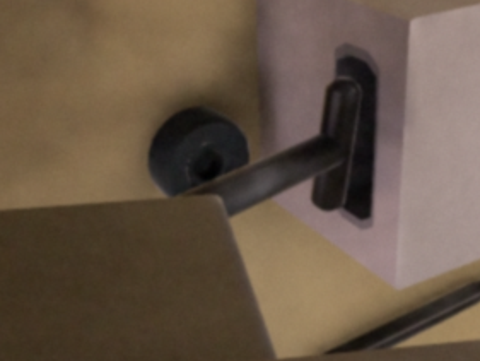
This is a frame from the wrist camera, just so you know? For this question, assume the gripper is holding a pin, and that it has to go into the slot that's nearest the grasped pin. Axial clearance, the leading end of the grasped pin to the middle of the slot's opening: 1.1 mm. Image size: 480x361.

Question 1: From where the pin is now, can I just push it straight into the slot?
Not yet. Tilt the pin's rear end 6 degrees toward the top of the picture and 14 degrees further from the camera, pivoting on its leading end. Twist it 7 degrees anticlockwise, as seen from its rear end. Then slide it straight in.

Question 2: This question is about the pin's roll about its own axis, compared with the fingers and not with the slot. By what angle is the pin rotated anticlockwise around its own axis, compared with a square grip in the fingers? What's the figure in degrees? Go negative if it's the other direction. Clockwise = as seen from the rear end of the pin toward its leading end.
-10
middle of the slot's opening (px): (354, 139)
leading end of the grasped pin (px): (345, 141)
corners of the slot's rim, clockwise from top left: (336, 48), (377, 66), (371, 227), (333, 202)
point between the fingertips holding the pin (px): (109, 275)
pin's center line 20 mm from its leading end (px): (245, 187)
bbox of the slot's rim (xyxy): [333, 48, 377, 227]
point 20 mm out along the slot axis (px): (228, 174)
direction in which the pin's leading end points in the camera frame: [0.70, -0.32, 0.65]
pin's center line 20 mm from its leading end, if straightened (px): (219, 177)
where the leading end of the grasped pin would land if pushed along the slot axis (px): (352, 139)
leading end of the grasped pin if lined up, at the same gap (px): (347, 141)
